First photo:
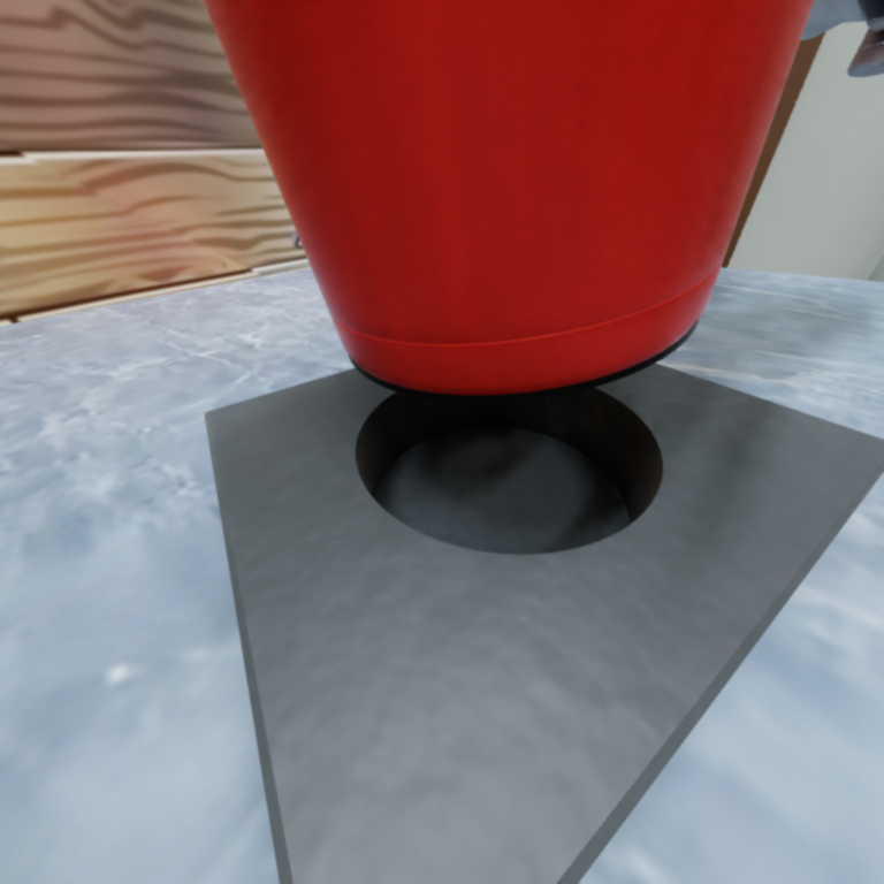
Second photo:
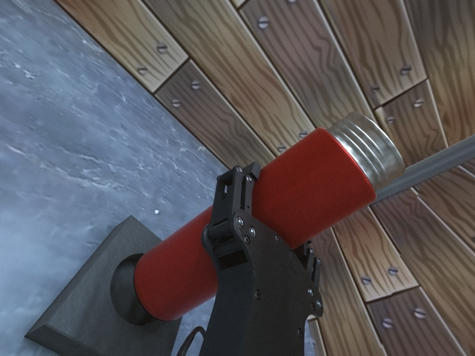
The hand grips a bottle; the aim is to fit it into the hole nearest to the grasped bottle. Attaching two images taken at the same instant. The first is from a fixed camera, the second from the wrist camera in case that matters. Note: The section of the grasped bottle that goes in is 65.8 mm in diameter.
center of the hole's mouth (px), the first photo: (499, 429)
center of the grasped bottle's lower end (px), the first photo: (505, 308)
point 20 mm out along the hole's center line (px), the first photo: (505, 347)
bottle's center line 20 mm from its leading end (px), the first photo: (498, 186)
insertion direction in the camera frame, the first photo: [0.05, 0.79, 0.61]
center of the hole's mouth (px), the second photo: (143, 286)
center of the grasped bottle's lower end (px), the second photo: (162, 283)
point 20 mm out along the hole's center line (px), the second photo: (156, 279)
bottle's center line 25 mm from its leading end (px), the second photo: (181, 271)
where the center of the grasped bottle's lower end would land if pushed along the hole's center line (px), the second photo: (145, 292)
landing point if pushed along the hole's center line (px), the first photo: (498, 415)

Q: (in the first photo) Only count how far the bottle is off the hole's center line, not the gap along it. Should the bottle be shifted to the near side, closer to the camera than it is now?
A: Yes

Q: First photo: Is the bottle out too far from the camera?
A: Yes

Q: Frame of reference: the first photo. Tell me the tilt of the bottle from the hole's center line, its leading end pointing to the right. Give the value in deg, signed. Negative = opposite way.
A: +6

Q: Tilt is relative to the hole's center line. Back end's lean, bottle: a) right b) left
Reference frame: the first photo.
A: b

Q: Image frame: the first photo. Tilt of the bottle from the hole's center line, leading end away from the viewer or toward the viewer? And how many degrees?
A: 6° away

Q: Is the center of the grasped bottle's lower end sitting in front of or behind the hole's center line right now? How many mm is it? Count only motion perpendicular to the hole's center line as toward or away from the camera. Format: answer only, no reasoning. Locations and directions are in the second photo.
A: 0 mm
